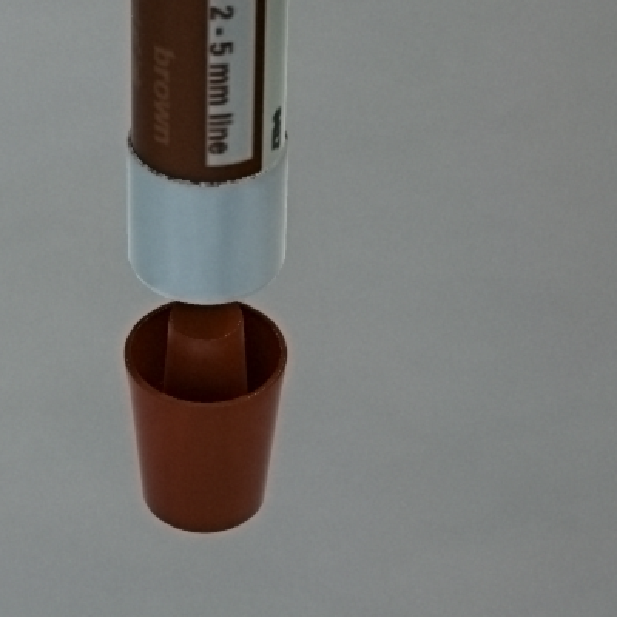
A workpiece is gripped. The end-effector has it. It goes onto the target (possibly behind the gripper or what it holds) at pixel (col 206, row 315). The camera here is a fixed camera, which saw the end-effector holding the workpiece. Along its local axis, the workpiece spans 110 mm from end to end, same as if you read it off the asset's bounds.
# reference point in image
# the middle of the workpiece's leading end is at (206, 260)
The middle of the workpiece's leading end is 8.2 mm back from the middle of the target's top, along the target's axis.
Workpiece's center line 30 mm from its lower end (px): (210, 36)
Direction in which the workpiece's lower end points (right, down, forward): [0.03, 0.76, 0.65]
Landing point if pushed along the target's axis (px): (205, 314)
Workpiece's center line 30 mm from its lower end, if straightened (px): (209, 49)

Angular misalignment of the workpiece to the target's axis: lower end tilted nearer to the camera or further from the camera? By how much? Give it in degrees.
Nearer, 5°

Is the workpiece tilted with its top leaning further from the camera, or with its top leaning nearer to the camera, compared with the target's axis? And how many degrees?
Further, 5°
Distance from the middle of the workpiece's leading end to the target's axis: 0.02 cm
